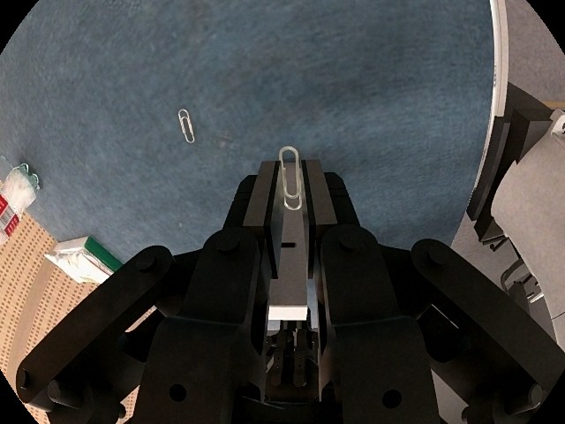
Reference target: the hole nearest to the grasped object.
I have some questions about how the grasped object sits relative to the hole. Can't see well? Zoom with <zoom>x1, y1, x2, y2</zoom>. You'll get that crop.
<zoom>220, 120, 390, 290</zoom>
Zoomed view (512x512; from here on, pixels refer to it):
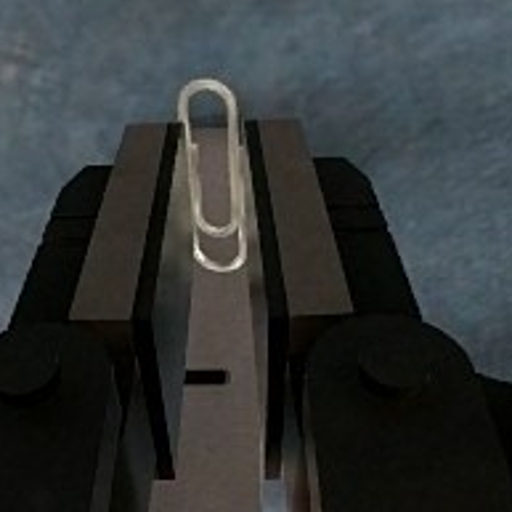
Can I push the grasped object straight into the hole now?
Not yet. Tilt the grasped object's rear end 8° toward the viewer, pivoting on its leading end. Turn it 10° anticlockwise, as seen from its rear end. Shift the grasped object 4.7 mm to the left and 2.0 mm away from the viewer. Then push it straight in.
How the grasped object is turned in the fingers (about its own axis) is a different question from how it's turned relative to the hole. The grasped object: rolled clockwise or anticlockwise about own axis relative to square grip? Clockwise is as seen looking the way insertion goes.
Clockwise
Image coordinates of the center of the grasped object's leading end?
[219, 270]
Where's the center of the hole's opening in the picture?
[197, 377]
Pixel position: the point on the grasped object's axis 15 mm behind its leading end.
[215, 178]
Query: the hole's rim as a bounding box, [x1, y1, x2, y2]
[168, 369, 226, 384]
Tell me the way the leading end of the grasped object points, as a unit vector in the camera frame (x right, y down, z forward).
[0.07, 0.78, 0.63]
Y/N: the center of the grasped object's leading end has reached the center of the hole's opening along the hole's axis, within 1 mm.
No
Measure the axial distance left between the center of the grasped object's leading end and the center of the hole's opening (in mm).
28.9
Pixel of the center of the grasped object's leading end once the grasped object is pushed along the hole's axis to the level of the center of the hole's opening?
[224, 385]
